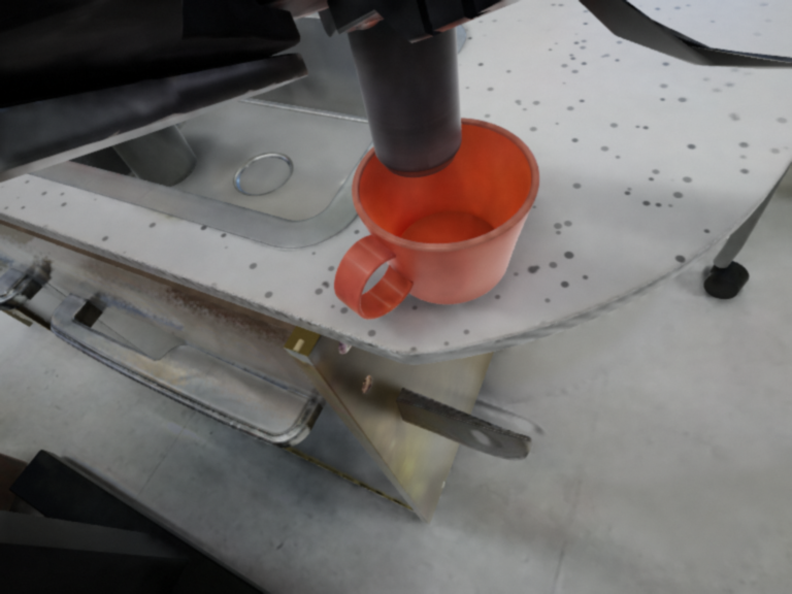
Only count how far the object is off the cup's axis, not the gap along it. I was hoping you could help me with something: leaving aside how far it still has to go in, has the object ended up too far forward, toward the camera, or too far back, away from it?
back

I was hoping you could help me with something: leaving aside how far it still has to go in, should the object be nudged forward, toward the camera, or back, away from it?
forward

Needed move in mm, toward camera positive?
9.3 mm

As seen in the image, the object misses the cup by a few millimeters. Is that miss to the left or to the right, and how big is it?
To the left, 6.6 mm

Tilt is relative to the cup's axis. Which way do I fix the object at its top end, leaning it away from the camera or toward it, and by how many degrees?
Toward the camera, 2.9°

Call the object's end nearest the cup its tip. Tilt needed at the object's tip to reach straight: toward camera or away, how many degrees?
Away, 2.9°
